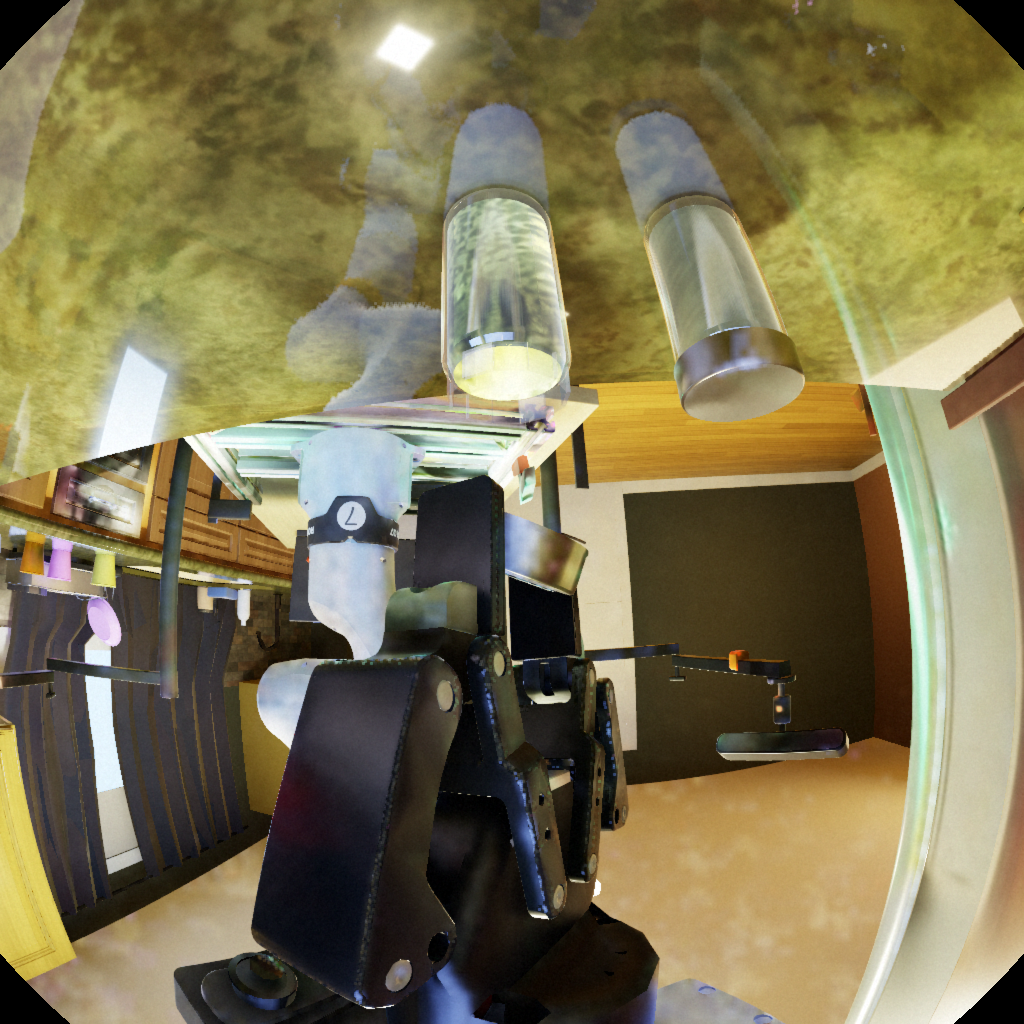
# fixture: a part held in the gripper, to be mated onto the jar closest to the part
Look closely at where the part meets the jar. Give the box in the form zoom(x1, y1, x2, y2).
zoom(310, 260, 610, 560)
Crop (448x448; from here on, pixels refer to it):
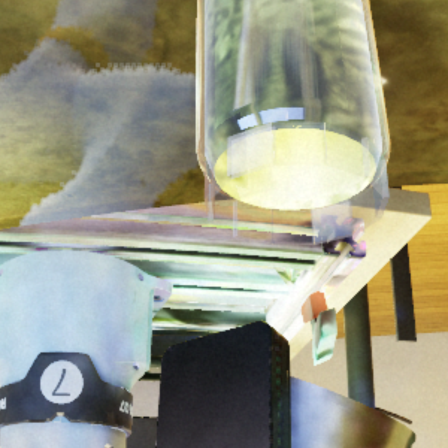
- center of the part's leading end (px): (304, 398)
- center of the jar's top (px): (296, 208)
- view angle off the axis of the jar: 63°
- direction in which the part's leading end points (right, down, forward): [0.34, -0.93, 0.15]
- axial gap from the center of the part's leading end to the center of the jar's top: 41.6 mm
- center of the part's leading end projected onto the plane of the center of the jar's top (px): (296, 204)
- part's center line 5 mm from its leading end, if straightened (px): (305, 424)
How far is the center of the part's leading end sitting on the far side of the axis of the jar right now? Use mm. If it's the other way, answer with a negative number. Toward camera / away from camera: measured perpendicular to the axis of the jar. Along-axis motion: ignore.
-1.7
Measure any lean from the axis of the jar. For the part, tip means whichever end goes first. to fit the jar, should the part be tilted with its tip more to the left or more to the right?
left
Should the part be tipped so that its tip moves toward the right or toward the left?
Its tip should move toward the left.
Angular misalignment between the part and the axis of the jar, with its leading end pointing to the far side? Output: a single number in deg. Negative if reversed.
-4
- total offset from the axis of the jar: 1.8 mm
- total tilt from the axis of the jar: 22°
